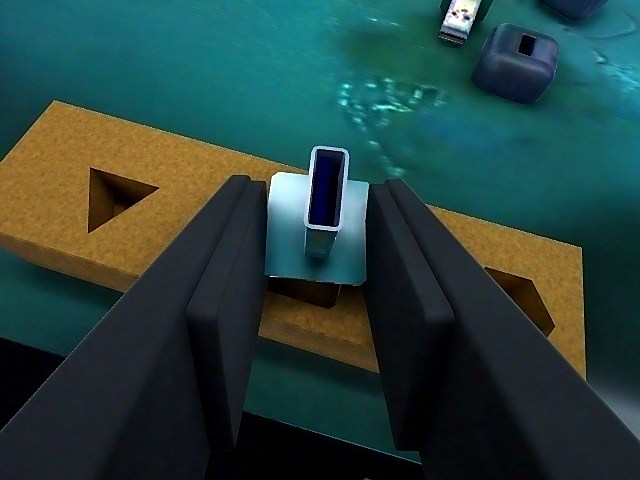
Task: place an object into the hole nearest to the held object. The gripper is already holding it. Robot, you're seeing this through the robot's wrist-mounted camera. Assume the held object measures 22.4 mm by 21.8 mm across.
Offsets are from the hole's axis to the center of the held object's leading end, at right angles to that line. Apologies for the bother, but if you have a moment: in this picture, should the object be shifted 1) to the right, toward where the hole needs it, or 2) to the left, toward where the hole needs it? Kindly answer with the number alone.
2

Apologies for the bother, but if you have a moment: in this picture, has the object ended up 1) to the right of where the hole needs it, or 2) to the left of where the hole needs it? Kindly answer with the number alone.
1

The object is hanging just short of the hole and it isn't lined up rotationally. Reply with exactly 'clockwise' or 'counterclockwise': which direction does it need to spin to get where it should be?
clockwise

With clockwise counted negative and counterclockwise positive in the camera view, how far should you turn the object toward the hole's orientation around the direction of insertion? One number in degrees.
-11°

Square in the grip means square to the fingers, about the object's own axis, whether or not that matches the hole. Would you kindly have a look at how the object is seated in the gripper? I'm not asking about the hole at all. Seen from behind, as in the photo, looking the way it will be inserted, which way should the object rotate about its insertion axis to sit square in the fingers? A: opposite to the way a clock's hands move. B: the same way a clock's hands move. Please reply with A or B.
A

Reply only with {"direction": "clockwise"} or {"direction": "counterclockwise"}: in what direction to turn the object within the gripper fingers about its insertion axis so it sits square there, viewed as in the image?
{"direction": "counterclockwise"}

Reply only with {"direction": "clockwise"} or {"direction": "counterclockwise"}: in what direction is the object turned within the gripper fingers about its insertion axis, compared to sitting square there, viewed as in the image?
{"direction": "clockwise"}

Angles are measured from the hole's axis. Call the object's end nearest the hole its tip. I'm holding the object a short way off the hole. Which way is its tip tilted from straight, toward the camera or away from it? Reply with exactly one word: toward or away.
away
